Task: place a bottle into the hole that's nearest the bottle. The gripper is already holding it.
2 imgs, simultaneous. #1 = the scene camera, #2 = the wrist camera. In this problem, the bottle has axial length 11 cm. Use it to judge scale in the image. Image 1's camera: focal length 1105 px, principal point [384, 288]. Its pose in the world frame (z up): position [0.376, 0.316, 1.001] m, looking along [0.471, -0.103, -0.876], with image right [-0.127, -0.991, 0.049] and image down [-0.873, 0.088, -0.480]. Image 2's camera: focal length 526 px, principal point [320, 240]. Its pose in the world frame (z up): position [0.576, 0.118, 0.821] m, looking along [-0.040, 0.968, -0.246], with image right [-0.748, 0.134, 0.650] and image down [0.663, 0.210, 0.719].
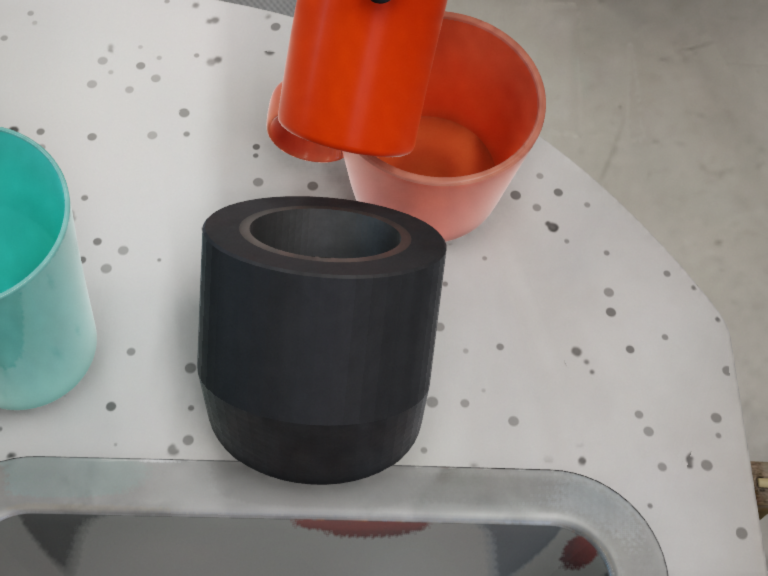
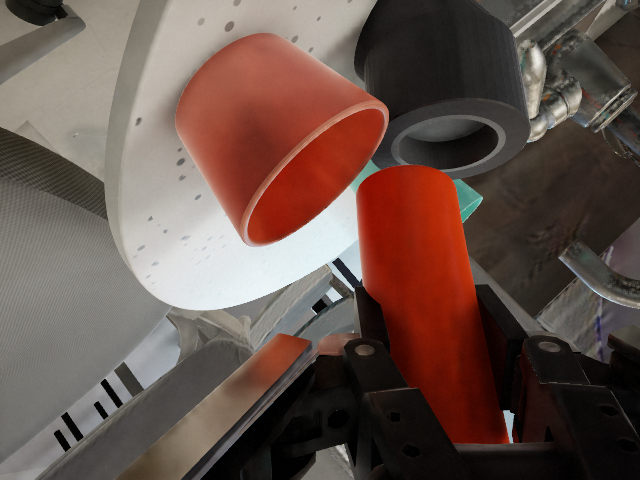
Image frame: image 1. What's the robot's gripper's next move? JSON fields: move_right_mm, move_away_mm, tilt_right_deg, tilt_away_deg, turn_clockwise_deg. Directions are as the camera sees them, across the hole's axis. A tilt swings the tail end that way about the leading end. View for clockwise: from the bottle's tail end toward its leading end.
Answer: {"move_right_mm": -2.7, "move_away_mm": -16.8, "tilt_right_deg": -8, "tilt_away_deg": -1, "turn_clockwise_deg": 0}
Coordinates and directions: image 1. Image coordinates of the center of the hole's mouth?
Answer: [325, 231]
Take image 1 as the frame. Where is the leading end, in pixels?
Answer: [345, 137]
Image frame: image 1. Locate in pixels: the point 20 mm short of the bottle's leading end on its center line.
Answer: [363, 56]
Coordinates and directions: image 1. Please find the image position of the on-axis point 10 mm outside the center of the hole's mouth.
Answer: [329, 191]
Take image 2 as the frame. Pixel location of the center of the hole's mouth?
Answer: [447, 146]
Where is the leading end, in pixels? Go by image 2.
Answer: [405, 191]
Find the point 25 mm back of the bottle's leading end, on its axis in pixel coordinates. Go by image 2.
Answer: [409, 256]
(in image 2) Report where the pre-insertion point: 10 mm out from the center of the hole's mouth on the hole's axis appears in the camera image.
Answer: [449, 171]
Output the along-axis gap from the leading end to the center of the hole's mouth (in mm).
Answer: 19.0
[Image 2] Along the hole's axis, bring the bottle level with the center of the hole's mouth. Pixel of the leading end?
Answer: [401, 143]
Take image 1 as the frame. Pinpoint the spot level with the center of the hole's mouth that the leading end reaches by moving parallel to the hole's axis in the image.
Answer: [338, 211]
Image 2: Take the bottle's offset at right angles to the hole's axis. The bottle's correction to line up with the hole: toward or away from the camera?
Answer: Away
